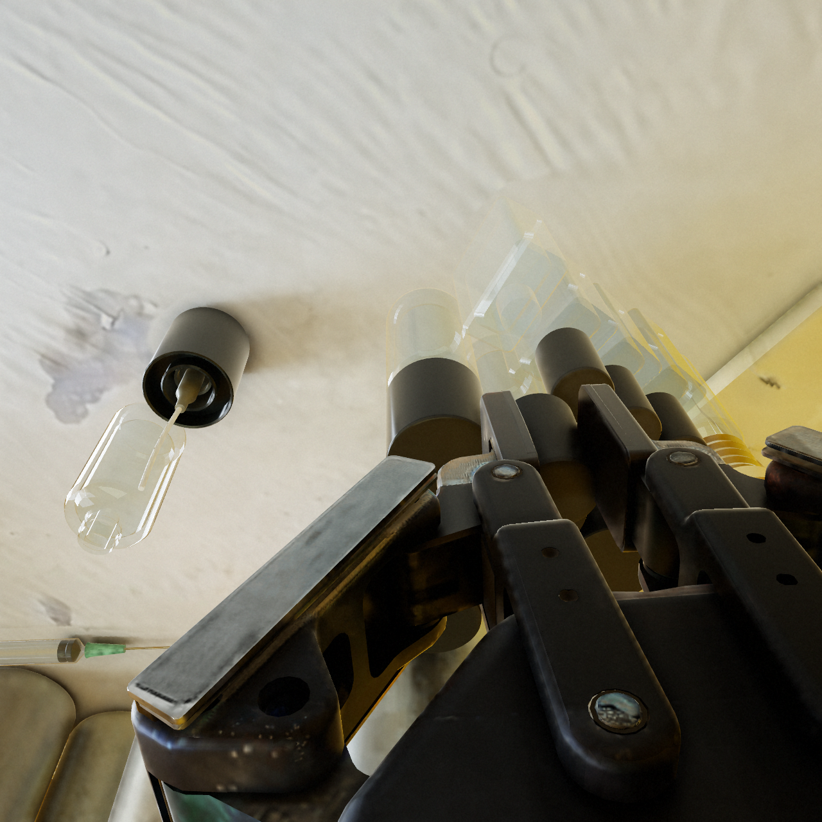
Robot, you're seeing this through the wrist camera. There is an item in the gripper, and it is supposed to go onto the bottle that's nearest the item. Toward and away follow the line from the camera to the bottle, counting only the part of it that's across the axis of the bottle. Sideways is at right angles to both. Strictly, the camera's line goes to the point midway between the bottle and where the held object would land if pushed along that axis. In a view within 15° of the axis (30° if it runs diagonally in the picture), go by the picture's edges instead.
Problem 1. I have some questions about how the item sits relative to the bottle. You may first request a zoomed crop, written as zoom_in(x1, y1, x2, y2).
zoom_in(380, 260, 680, 560)
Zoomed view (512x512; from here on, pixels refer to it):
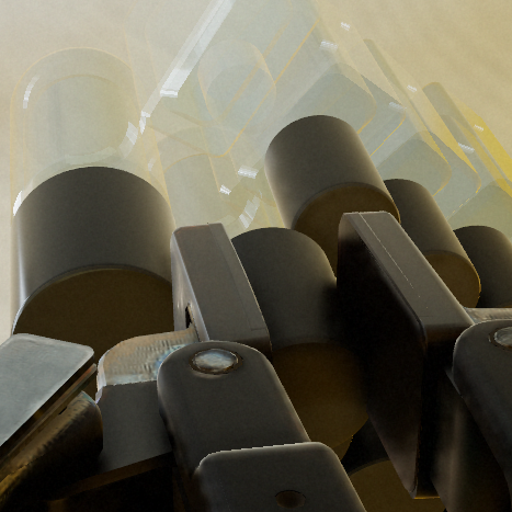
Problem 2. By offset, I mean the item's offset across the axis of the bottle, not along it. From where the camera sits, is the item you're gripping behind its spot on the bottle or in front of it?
Behind
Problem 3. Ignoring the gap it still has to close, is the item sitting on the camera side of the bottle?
No
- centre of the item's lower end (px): [265, 283]
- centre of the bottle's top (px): [241, 97]
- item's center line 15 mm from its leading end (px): [285, 344]
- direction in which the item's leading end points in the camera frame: [-0.04, -0.54, 0.84]
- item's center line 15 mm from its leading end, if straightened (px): [284, 343]
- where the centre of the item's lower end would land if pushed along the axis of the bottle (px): [217, 133]
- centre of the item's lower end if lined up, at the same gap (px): [295, 242]
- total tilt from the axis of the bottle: 0 deg
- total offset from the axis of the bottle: 7.9 mm
